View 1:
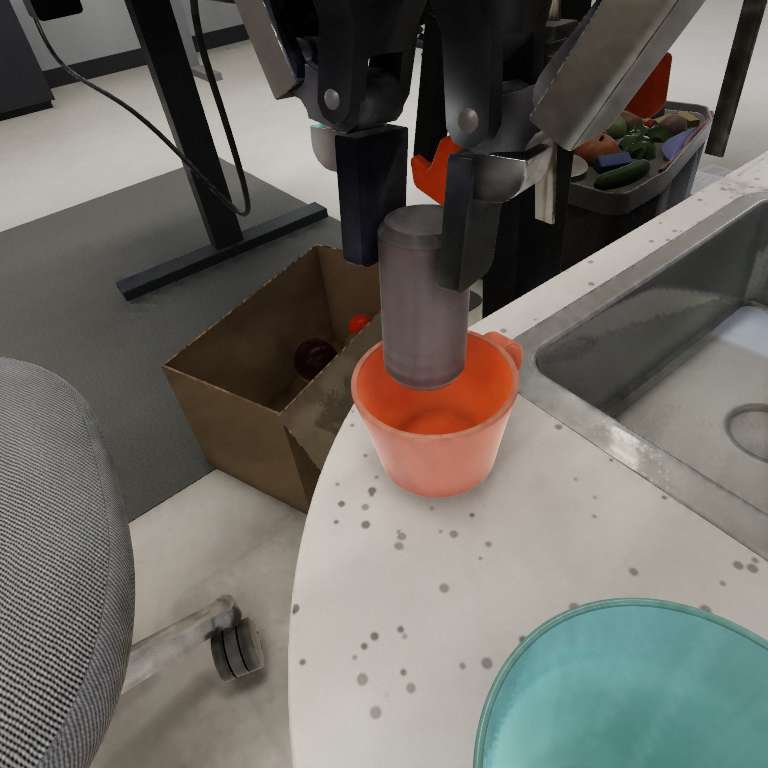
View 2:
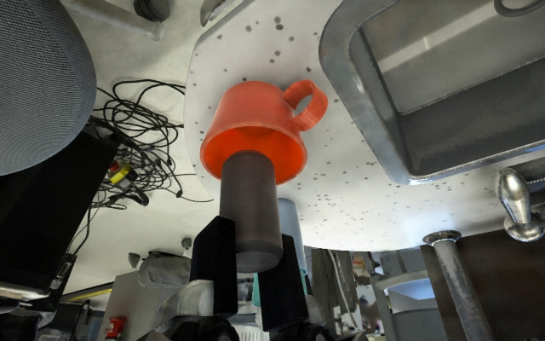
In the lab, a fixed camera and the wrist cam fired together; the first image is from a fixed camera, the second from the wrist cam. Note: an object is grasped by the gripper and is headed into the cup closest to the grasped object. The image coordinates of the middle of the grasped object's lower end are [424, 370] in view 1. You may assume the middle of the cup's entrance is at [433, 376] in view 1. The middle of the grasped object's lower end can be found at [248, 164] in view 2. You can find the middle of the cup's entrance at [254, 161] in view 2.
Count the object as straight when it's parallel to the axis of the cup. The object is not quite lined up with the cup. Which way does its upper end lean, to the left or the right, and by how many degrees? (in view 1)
To the right, 3°

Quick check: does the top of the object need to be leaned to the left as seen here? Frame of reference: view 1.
Yes.

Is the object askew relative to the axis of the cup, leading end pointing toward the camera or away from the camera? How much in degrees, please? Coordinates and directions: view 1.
toward, 5 deg

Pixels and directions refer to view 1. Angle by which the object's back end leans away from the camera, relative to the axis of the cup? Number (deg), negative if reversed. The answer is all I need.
5
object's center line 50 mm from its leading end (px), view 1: [425, 231]
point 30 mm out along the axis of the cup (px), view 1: [429, 304]
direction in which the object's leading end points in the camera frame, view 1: [0.04, 0.79, 0.62]
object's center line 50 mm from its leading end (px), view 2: [250, 254]
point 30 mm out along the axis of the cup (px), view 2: [252, 211]
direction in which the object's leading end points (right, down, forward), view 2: [-0.08, -0.77, 0.64]
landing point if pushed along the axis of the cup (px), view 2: [248, 160]
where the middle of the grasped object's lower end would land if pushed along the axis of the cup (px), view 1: [424, 375]

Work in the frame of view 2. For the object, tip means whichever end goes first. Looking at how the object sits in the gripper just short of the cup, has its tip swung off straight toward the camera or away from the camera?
Its tip has swung 5° away from the camera.

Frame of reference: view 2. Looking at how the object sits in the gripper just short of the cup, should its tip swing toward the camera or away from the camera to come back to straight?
Its tip should swing 5° toward the camera.

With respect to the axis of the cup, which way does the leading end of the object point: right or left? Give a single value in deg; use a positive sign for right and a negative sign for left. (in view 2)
-3
